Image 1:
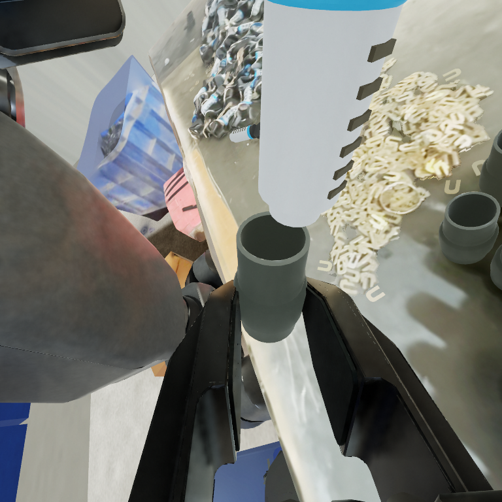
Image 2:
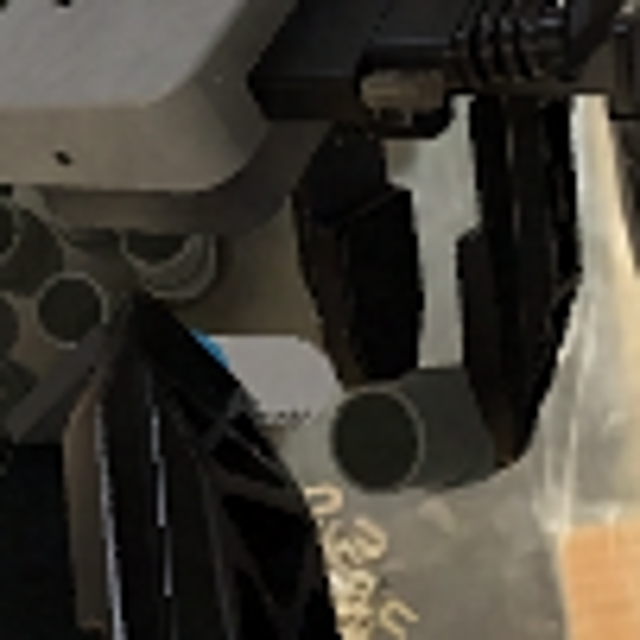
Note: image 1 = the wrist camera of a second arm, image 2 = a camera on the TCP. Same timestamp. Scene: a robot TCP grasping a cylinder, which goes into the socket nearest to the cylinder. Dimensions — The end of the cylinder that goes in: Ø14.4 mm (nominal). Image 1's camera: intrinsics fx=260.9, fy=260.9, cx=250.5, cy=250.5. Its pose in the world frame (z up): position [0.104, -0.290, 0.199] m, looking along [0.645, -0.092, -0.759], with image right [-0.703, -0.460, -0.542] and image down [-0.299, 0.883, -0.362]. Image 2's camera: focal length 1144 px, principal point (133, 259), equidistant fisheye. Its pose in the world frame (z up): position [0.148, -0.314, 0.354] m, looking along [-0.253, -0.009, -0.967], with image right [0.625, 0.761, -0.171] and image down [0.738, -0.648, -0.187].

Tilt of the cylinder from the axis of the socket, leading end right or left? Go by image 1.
Left

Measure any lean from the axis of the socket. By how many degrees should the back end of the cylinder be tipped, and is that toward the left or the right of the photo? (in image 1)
3°, toward the left.

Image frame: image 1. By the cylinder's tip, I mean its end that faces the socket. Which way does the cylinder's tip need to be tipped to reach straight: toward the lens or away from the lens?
Toward the lens, by 2°.

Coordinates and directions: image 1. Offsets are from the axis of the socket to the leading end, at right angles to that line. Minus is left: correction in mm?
-4 mm

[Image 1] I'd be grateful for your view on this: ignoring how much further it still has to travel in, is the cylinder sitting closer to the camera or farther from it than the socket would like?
closer

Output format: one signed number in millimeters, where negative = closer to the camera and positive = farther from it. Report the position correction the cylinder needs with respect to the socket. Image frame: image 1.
11
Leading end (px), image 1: (294, 209)
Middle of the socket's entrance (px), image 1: (273, 234)
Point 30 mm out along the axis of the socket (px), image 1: (277, 125)
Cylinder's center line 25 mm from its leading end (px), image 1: (321, 54)
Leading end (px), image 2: (311, 381)
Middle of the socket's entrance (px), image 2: (373, 440)
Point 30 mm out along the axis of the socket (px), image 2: (277, 460)
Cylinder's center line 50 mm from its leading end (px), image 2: (96, 385)
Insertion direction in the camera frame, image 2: [0.69, 0.02, 0.73]
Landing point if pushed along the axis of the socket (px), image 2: (368, 374)
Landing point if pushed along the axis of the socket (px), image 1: (287, 268)
